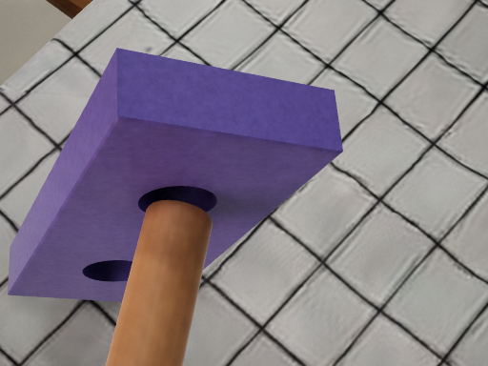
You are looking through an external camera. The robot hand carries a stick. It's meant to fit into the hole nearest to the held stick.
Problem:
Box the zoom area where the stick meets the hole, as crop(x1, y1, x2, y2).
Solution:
crop(50, 80, 330, 360)
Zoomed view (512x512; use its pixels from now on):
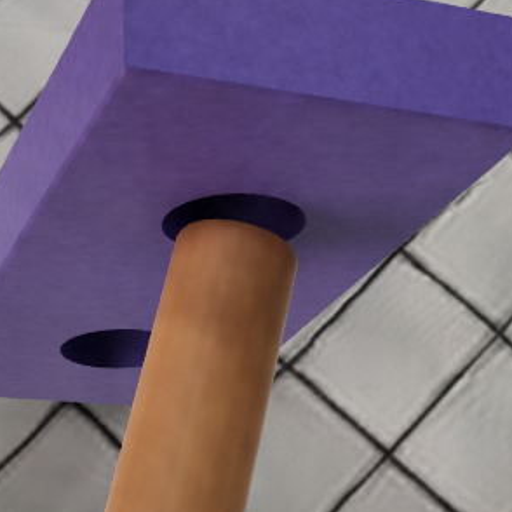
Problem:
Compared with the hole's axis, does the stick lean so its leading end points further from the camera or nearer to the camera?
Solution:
Further
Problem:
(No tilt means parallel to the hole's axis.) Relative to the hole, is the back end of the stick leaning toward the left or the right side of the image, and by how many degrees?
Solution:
Toward the left side, 14 degrees
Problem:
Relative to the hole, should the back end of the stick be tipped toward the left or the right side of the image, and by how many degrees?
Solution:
Toward the right side, 14 degrees
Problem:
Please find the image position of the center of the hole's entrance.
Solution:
(234, 224)
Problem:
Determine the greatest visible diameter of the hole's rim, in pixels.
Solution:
144
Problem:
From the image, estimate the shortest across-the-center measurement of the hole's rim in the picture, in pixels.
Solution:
58
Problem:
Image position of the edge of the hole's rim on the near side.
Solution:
(232, 193)
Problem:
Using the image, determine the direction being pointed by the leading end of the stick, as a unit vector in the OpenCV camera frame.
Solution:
[0.17, -0.85, 0.49]
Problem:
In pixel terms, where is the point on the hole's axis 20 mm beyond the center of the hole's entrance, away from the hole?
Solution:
(238, 318)
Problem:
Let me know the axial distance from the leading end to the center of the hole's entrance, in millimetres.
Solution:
5
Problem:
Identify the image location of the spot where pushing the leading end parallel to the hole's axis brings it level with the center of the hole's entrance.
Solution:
(237, 223)
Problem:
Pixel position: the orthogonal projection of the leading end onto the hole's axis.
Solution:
(235, 247)
